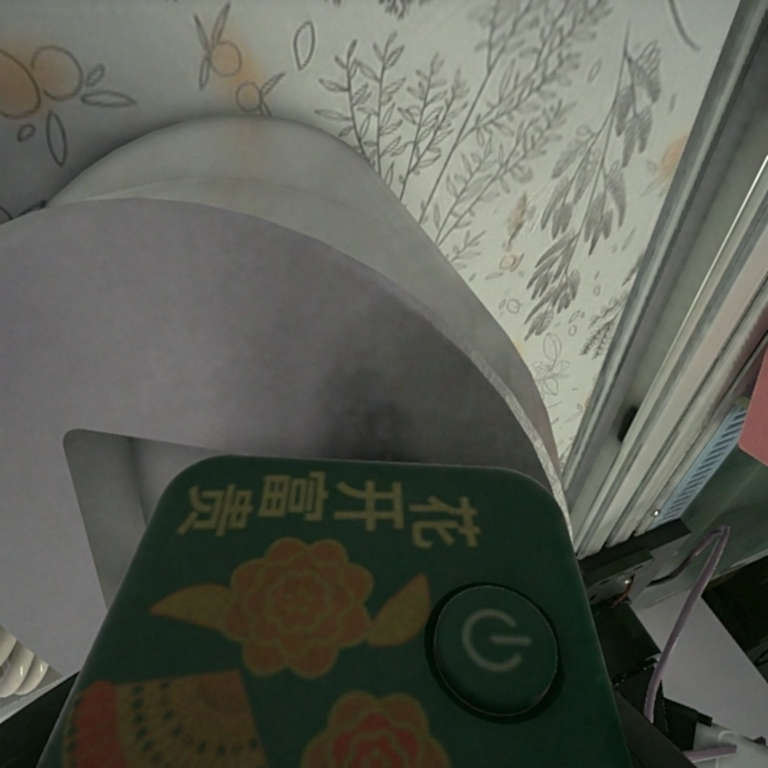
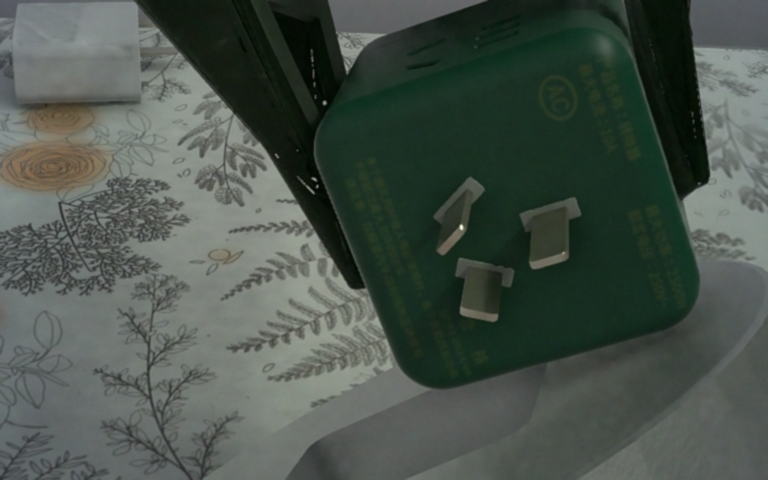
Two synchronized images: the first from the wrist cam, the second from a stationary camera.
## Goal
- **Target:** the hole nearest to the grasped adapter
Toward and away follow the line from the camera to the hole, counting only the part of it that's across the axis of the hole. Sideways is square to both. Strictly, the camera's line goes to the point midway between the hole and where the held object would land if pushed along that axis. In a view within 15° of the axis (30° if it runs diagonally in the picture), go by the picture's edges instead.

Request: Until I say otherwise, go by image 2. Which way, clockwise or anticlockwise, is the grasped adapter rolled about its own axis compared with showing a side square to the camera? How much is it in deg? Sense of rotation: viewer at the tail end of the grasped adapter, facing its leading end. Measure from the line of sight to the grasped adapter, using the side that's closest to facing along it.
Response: clockwise, 8°
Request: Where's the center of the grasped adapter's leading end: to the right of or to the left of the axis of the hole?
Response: right
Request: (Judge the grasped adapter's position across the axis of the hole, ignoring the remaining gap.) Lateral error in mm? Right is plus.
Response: 38 mm
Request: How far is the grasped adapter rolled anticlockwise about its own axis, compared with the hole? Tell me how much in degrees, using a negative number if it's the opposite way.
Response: 0
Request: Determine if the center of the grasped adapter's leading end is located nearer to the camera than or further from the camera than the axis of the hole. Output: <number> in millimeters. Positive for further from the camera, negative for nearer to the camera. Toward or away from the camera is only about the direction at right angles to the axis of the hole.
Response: 8
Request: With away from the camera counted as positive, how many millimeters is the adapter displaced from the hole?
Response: 8 mm
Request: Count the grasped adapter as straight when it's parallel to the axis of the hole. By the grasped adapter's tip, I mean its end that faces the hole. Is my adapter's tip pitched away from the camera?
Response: Yes.
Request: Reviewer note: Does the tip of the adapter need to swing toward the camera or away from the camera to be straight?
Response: The tip needs to swing 13° toward the camera.
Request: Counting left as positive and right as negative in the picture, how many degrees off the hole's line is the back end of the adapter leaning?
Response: -5°
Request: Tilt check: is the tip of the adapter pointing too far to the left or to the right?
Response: left
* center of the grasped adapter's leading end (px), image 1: [364, 557]
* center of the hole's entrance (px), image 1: [211, 559]
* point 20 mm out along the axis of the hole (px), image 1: [162, 638]
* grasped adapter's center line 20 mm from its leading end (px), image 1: [355, 672]
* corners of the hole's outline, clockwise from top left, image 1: [57, 424], [346, 469], [341, 672], [110, 626]
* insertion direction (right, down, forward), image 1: [0.17, -0.45, 0.87]
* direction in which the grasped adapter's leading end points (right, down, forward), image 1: [0.04, -0.63, 0.78]
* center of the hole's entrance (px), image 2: [406, 435]
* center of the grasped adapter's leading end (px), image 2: [558, 304]
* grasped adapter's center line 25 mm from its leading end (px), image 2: [518, 191]
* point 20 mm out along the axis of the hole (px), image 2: [360, 344]
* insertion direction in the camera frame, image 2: [0.45, 0.89, 0.09]
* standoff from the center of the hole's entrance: 8 mm
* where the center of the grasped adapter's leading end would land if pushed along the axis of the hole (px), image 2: [576, 341]
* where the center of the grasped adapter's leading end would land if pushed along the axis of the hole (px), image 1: [373, 527]
